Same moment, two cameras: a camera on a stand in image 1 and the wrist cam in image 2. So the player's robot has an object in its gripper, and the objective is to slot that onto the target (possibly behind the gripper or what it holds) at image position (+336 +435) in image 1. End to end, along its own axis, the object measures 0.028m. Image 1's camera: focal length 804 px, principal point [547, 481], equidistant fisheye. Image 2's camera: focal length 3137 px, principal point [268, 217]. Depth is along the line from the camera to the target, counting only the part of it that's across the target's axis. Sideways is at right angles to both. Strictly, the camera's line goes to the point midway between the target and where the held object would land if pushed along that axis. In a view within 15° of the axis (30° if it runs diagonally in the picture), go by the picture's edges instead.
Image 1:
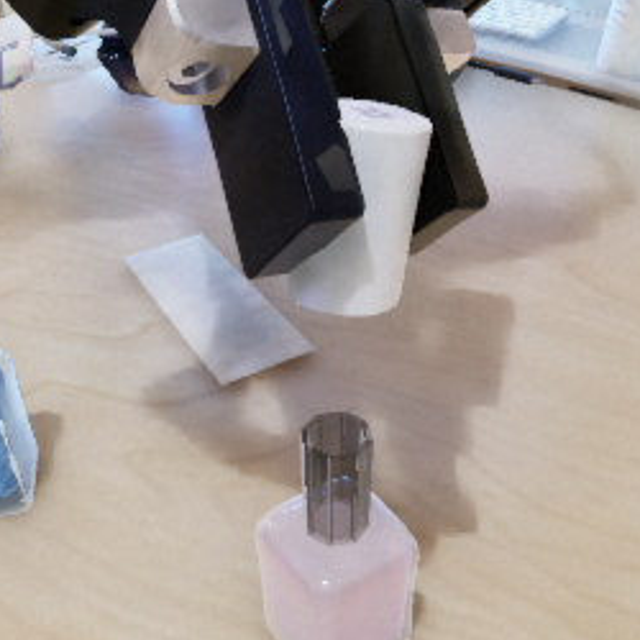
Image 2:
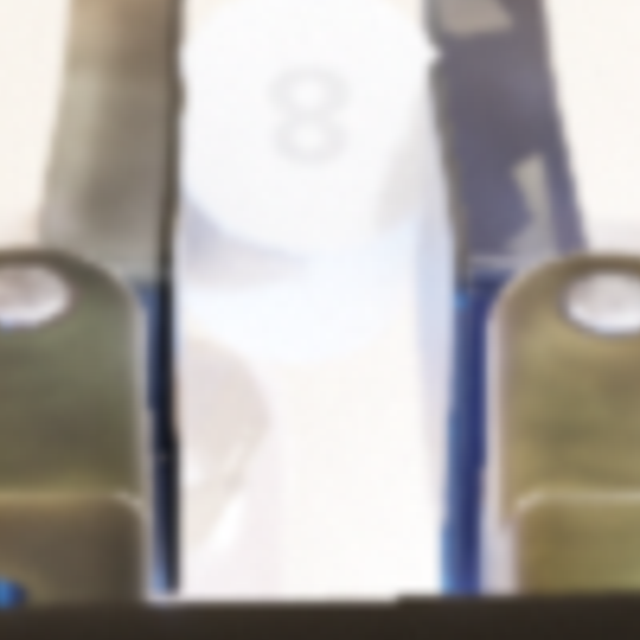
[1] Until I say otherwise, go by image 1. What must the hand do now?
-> Tilt the object's top 5 degrees left and 8 degrees towards the camera, pivoting on its bottom. Move the object 4.9 mm away from the camera. Then guide it straight on.
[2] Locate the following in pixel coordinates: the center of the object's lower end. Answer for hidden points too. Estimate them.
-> [341, 290]
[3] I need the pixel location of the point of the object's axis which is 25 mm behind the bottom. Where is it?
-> [368, 129]
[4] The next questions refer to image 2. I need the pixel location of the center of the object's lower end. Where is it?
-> [297, 233]
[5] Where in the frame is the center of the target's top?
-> [185, 418]
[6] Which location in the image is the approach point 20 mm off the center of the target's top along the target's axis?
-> [224, 347]
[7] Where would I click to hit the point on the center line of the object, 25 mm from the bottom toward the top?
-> [307, 127]
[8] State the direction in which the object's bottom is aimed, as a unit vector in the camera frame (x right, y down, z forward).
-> [-0.02, 0.25, 0.97]
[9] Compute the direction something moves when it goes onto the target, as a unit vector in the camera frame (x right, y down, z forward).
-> [-0.17, 0.31, 0.94]
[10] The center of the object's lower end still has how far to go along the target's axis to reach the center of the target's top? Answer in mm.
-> 34.1 mm
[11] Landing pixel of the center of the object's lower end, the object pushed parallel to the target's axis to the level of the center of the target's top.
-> [220, 368]
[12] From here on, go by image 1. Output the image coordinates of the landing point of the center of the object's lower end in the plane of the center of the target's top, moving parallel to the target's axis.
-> [336, 454]
